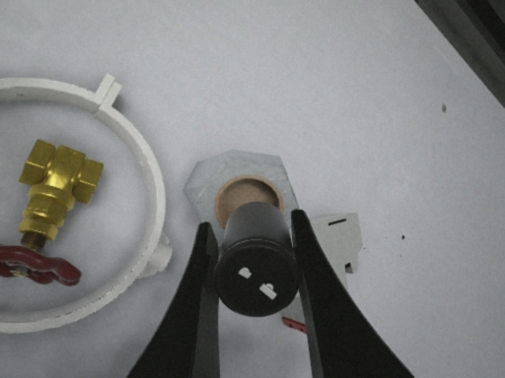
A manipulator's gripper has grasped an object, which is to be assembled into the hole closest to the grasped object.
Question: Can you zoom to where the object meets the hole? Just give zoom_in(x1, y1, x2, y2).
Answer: zoom_in(150, 140, 330, 320)
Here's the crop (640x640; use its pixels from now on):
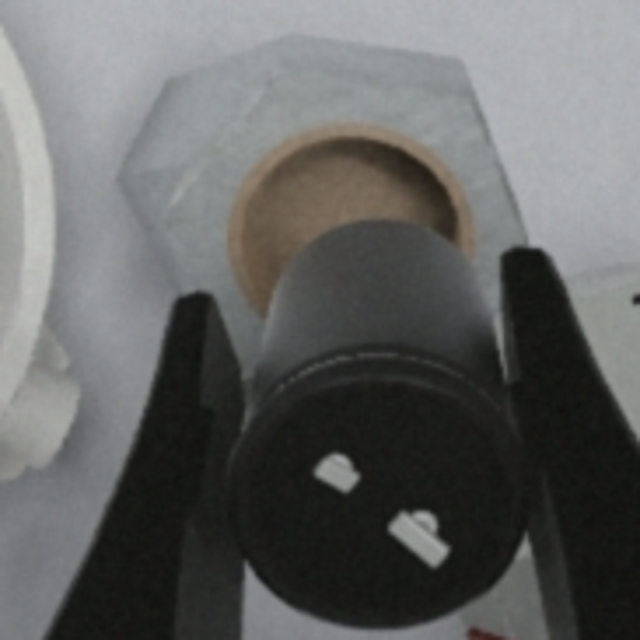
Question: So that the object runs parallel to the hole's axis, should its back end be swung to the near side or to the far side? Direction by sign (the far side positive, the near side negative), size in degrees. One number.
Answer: +1
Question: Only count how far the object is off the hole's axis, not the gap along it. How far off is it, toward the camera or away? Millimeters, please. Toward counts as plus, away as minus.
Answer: -2.9 mm
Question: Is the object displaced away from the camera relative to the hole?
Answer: Yes
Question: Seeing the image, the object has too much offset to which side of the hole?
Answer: The right
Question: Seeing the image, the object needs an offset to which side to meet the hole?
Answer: The left
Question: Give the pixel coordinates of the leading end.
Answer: (380, 318)
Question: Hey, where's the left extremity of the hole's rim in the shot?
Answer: (241, 237)
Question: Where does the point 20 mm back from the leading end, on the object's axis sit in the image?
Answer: (379, 389)
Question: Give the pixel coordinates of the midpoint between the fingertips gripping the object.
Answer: (372, 299)
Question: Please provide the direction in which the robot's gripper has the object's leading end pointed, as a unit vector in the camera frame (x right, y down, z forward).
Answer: [0.02, -0.29, 0.96]
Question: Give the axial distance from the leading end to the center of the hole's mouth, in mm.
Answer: 18.7
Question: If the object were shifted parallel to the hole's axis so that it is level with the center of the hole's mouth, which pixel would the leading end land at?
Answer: (380, 263)
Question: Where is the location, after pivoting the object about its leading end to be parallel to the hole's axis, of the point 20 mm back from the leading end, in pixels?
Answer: (379, 391)
